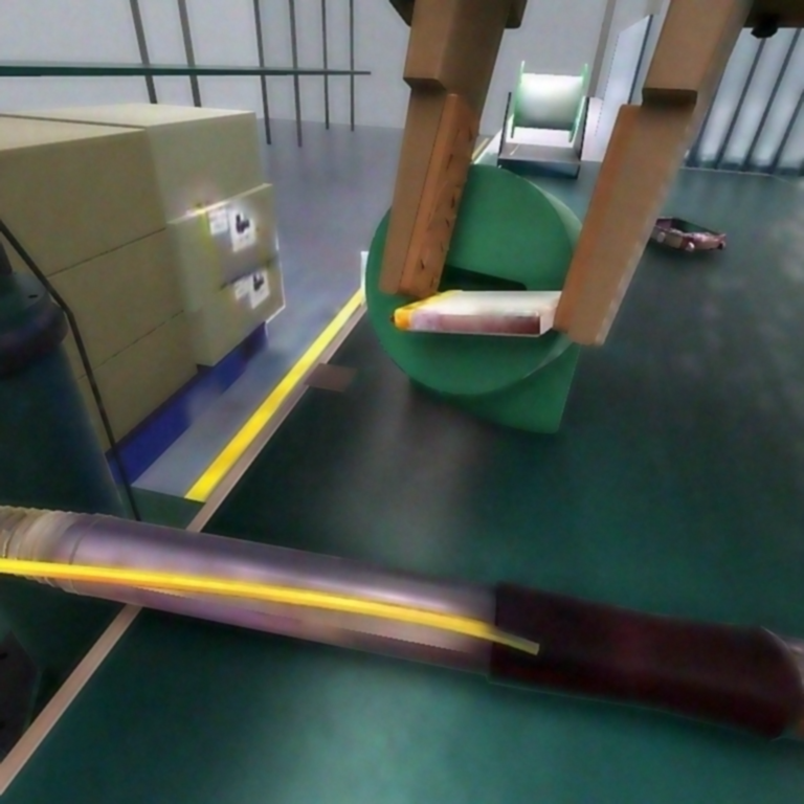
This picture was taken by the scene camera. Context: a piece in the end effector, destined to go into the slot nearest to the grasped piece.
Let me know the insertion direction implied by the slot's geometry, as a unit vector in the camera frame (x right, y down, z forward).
[0.49, -0.21, 0.85]

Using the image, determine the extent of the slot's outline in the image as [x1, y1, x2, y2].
[397, 255, 524, 318]

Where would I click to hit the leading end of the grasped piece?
(508, 299)

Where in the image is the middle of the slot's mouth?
(457, 285)

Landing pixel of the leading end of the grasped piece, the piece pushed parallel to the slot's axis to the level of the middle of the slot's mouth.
(511, 298)

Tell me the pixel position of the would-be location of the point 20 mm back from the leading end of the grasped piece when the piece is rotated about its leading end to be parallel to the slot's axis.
(471, 303)

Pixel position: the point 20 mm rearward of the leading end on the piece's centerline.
(466, 327)

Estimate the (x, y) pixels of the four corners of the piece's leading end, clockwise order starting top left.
(446, 289), (577, 288), (577, 310), (448, 308)

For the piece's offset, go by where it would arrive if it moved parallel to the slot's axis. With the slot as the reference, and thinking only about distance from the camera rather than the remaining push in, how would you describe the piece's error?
Closer to the camera than the target

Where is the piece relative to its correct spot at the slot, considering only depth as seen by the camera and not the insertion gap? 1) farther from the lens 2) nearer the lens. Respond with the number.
2

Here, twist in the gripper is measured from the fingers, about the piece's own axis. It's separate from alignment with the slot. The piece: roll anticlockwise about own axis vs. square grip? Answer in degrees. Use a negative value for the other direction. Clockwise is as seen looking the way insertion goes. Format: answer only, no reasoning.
13

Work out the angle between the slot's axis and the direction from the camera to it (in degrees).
23°

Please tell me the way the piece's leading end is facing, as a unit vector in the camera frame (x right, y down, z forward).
[0.52, -0.40, 0.76]

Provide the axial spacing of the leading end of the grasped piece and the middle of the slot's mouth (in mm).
2.4 mm

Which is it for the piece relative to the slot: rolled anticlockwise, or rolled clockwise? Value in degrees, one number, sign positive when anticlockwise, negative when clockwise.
13

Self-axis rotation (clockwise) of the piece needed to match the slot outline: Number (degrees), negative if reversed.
13

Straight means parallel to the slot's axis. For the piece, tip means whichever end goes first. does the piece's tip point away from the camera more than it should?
no

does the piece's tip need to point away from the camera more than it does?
yes
